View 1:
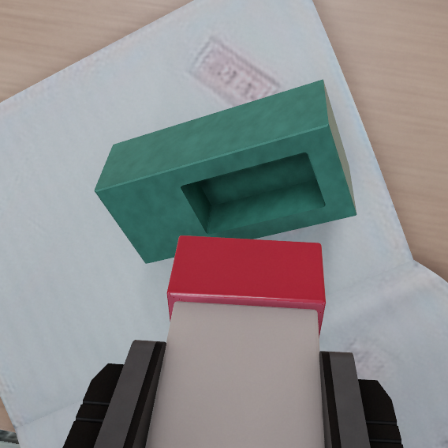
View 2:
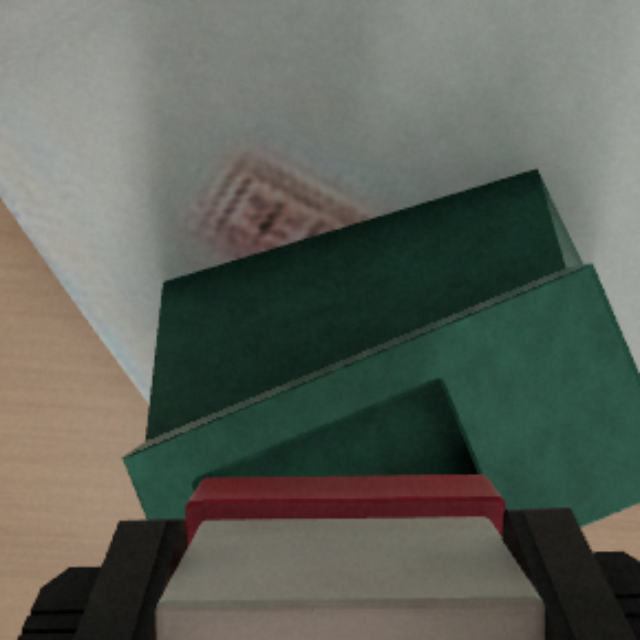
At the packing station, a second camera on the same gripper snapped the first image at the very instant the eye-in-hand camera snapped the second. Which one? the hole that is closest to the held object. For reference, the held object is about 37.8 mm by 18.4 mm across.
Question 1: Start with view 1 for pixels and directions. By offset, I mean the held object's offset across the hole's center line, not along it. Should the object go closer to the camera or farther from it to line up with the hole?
Farther
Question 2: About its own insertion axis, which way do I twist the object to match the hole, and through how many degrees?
Counterclockwise, through 22 degrees.
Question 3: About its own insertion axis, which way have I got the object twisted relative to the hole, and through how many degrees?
Clockwise, through 22 degrees.
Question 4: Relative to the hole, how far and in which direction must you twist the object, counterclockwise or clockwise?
Twist it 22° counterclockwise.
